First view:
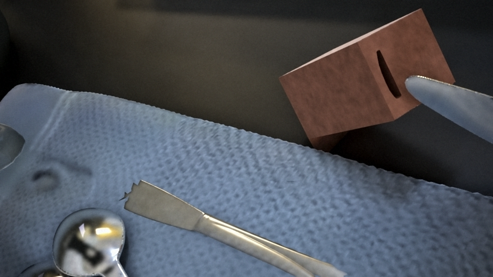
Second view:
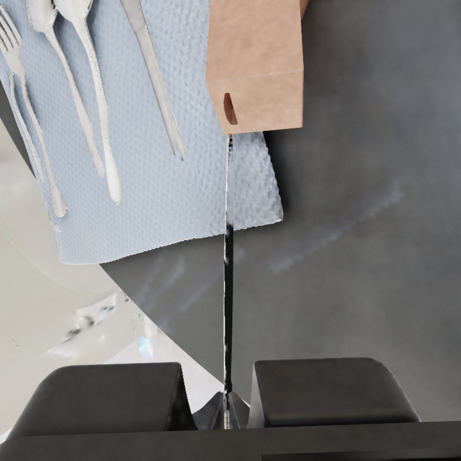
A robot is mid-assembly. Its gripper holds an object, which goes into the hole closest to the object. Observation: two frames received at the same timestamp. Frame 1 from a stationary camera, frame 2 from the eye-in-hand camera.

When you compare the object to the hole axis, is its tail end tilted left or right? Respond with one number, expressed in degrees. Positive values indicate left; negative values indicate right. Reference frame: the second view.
-1
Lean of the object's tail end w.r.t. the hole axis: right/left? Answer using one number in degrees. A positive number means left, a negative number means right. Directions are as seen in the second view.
-1
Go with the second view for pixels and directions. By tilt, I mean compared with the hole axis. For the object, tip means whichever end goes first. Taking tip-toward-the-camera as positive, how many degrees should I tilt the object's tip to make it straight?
-31 degrees
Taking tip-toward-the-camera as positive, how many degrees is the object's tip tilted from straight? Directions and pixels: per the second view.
31 degrees
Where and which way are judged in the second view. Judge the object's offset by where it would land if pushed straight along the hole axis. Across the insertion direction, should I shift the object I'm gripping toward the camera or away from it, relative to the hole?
I should shift it toward the camera.
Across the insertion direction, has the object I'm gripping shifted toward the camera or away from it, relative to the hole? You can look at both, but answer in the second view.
It has shifted away from the camera.
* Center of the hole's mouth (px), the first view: [387, 75]
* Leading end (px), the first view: [405, 82]
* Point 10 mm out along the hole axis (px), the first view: [405, 68]
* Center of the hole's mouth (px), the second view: [229, 110]
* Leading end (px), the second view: [229, 133]
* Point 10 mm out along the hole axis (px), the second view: [228, 131]
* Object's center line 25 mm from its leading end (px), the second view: [228, 196]
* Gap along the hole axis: 7.5 mm
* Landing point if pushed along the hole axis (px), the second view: [230, 117]
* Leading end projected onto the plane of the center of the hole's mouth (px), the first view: [391, 86]
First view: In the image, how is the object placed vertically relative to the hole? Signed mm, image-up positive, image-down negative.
-4.3 mm
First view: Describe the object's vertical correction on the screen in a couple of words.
Move it up
